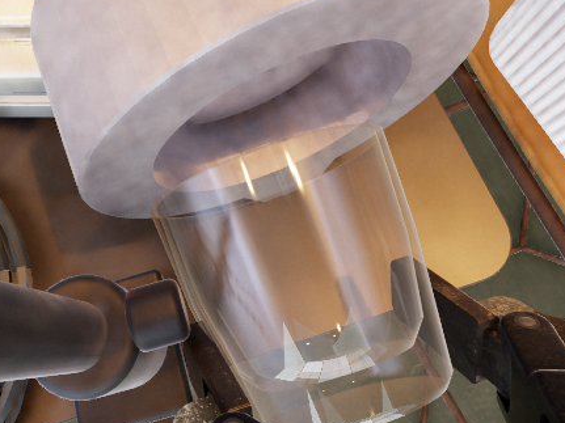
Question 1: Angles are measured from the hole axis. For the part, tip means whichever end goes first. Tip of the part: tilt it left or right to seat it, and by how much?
Left by 5°
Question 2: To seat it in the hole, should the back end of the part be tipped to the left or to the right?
right
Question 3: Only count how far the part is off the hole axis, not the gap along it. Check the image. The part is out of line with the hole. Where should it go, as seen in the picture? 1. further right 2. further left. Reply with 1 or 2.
1
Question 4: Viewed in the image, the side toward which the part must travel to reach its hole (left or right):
Right
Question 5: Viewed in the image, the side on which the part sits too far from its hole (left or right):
Left
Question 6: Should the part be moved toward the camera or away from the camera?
toward the camera
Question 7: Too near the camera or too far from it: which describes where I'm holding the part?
Too far from it.
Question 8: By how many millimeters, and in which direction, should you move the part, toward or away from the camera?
20.5 mm toward the camera
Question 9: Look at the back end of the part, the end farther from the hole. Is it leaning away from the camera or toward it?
Away
